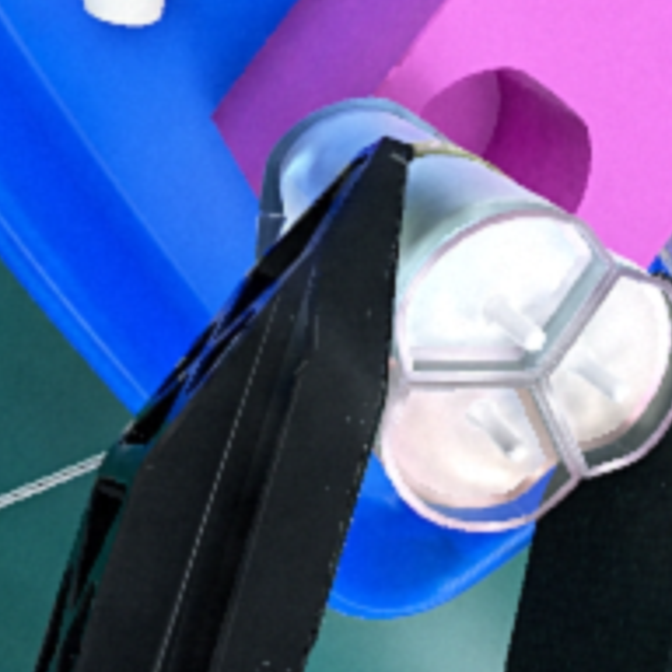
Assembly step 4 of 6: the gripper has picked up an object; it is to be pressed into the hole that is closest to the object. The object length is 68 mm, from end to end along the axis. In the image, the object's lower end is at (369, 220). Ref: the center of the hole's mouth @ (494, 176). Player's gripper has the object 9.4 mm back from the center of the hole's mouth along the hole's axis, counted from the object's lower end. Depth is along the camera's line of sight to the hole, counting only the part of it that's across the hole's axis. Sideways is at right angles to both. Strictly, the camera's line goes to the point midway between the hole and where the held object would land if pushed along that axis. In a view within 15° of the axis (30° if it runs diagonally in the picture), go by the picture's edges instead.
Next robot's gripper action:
Swing the object's rear end 3 degrees toward the bottom of the picture and 10 degrees away from the viewer, pivoting on its leading end. Shift the object 19.4 mm toward the top of the picture and 17.4 mm away from the viewer. Then slide it straight in.
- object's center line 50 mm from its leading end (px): (486, 331)
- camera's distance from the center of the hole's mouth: 17.2 cm
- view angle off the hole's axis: 34 degrees
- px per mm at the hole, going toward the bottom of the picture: 5.7
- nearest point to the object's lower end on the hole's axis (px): (519, 196)
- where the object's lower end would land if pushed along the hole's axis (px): (350, 197)
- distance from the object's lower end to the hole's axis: 26.1 mm
